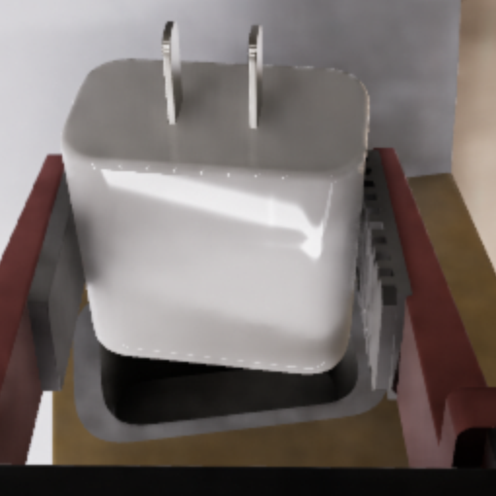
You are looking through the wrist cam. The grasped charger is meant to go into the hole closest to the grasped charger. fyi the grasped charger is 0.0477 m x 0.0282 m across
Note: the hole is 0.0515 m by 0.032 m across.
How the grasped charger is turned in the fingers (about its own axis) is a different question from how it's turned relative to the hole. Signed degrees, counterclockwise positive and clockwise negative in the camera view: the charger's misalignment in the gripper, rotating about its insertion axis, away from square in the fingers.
-8°
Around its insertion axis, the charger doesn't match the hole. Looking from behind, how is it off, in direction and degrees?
Clockwise by 15°
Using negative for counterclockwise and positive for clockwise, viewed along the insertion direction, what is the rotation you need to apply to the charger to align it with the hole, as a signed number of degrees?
-15°
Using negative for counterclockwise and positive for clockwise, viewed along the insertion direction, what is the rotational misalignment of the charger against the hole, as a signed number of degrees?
+15°
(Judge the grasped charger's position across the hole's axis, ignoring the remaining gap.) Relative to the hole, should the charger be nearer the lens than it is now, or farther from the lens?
Farther
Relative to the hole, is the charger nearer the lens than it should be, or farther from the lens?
Nearer
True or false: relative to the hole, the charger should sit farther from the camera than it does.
True
